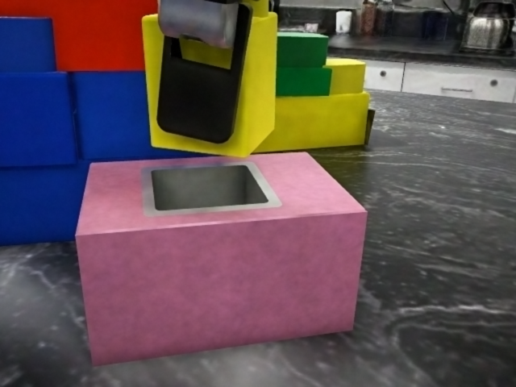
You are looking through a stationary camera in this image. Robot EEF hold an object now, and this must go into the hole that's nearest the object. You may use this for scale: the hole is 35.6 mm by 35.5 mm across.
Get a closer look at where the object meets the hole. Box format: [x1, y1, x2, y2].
[80, 70, 330, 320]
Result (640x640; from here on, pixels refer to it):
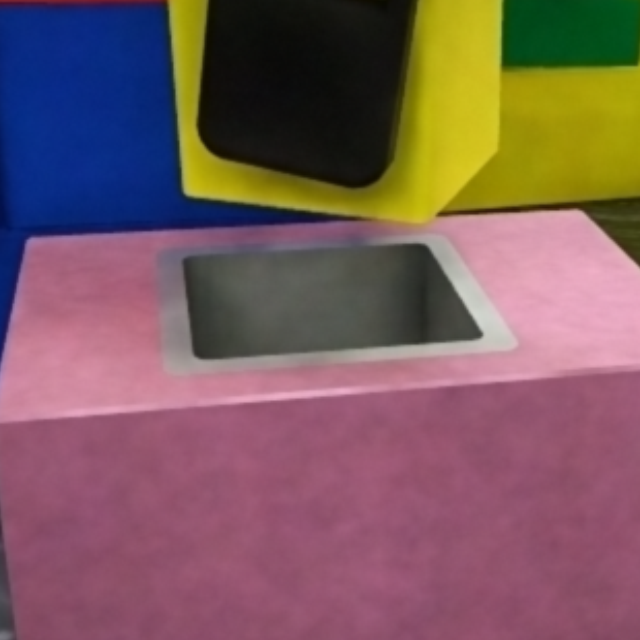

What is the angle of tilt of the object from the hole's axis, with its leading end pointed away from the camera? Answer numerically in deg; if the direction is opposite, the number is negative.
1

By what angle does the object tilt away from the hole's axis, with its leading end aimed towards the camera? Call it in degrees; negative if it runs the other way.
-1

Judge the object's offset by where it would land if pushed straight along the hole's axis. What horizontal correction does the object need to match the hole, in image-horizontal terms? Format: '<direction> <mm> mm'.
left 3.5 mm

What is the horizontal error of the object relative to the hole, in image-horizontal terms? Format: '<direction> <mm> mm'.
right 3.5 mm

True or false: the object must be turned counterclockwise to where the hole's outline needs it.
True

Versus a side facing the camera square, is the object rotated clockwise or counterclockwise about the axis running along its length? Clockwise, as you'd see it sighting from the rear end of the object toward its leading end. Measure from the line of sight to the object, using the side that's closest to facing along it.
clockwise

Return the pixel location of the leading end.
(349, 170)

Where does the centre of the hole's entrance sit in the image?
(323, 294)

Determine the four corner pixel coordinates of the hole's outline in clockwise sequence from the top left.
(181, 256), (425, 242), (486, 339), (193, 361)

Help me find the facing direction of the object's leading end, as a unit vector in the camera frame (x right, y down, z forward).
[-0.01, 0.91, 0.42]

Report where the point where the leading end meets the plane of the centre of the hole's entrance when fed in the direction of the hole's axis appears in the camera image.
(349, 293)

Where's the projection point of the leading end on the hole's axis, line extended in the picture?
(321, 171)
